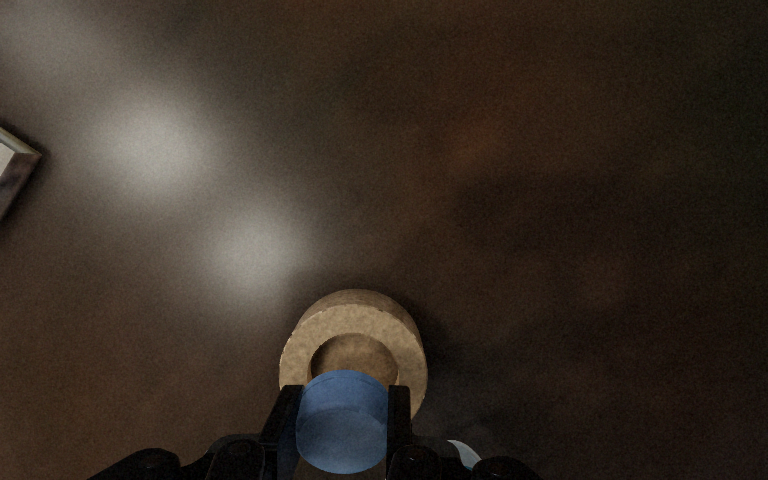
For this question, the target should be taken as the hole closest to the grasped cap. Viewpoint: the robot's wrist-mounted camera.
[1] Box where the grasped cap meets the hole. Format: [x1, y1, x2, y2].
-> [250, 250, 480, 480]
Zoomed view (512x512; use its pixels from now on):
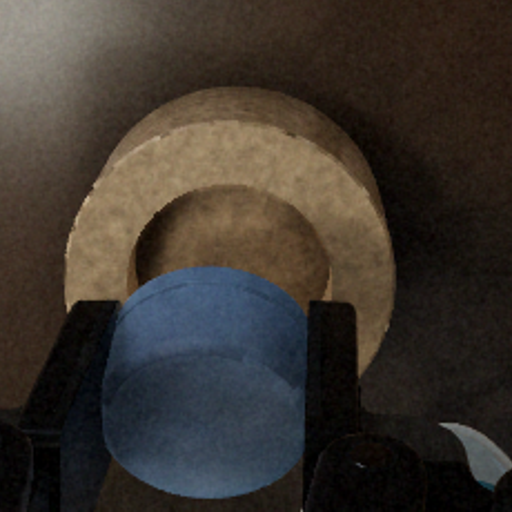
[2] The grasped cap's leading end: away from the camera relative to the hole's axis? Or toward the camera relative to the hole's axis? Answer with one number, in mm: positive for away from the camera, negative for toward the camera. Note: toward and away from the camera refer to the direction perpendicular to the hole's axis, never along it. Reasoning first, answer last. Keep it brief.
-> Leading end at [213, 344], hole at [229, 283]
Gap along the axis ≈ 26.4 mm
Pushed straight in, it lands at [225, 272]
Its miss has a component of 10.2 px toward the camera
Scale that way ≈ 5.37 px/mm
Offset = 10.2 / 5.37 = 1.9 mm
So: -1.9
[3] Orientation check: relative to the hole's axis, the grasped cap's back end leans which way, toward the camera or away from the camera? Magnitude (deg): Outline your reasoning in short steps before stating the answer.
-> If it were straight, the grasped cap would be seen about 27° from end-on
It's seen about 44° from end-on
Its back end leans 44 - 27 = 17° away from the camera, so its leading end points toward the camera
So: 17 degrees away
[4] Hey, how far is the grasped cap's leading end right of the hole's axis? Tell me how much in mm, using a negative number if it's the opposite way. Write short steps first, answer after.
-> Leading end at [213, 344], hole at [229, 283]
Gap along the axis ≈ 26.4 mm
Pushed straight in, it lands at [225, 272]
Its miss has a component of 5.8 px left
Scale that way ≈ 5.65 px/mm
Offset = 5.8 / 5.65 = 1.0 mm
So: -1.0
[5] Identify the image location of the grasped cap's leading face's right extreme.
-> [314, 356]
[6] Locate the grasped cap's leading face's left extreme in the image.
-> [112, 331]
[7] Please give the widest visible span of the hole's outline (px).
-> 206
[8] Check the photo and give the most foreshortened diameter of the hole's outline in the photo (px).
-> 194
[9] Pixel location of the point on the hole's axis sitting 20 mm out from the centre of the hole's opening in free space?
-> [221, 336]
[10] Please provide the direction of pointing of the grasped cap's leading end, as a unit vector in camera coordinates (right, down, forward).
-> [0.02, -0.42, 0.91]
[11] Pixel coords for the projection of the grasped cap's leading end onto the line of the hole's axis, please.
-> [218, 356]
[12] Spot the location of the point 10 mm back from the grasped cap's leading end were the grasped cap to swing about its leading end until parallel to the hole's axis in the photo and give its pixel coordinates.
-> [208, 377]
